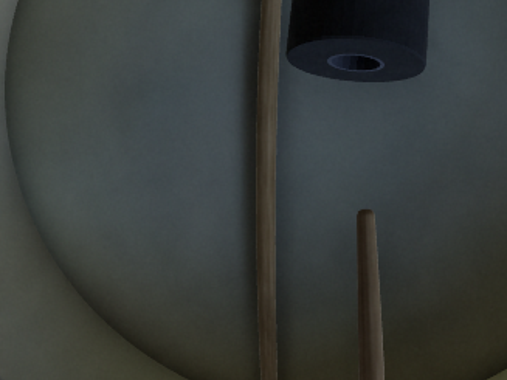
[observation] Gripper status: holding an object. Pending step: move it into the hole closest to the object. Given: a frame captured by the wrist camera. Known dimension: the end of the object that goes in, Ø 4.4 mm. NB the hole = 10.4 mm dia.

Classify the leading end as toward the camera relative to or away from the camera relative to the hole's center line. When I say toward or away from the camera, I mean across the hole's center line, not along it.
Toward
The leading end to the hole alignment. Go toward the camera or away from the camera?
Away
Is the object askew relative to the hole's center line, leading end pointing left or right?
Left
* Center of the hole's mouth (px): (355, 63)
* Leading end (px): (365, 208)
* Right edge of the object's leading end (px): (374, 208)
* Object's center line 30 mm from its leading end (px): (370, 354)
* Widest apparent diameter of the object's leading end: 18 px
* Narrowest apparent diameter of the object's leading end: 1 px
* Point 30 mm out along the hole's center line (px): (344, 201)
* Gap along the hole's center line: 31.3 mm
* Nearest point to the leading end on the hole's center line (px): (344, 207)
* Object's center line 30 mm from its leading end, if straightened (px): (353, 352)
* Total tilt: 7°
